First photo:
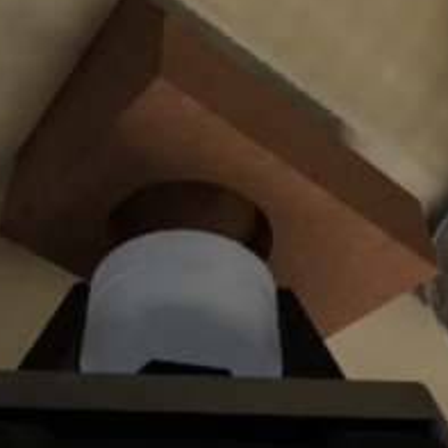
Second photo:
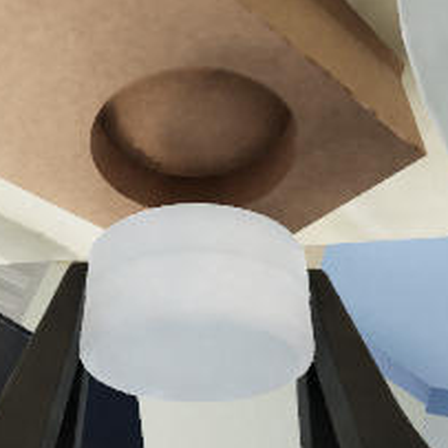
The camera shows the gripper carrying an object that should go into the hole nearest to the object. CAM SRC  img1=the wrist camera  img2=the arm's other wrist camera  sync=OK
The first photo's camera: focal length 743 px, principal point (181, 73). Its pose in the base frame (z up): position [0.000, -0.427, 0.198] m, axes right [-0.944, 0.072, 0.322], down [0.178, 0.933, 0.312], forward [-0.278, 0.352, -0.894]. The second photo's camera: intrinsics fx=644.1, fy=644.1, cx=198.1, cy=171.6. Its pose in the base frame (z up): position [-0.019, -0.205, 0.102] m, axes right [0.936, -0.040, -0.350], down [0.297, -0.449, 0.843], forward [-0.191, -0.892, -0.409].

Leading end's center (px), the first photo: (182, 295)
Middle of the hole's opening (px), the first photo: (187, 240)
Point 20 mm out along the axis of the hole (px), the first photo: (185, 308)
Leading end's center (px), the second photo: (197, 264)
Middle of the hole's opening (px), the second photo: (194, 149)
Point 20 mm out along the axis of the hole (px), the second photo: (195, 226)
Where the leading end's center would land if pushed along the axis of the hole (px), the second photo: (195, 176)
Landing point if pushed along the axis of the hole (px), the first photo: (185, 218)
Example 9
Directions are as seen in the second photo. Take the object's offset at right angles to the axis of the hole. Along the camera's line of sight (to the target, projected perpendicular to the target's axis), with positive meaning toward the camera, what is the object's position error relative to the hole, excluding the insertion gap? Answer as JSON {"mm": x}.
{"mm": -8.2}
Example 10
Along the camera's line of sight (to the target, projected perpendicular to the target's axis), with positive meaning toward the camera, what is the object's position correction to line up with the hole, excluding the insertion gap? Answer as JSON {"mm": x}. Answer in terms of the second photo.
{"mm": 8.2}
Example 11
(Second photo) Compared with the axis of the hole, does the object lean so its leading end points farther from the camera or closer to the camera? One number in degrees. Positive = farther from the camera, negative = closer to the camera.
-4
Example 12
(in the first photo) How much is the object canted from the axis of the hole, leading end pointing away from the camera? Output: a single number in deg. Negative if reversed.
4
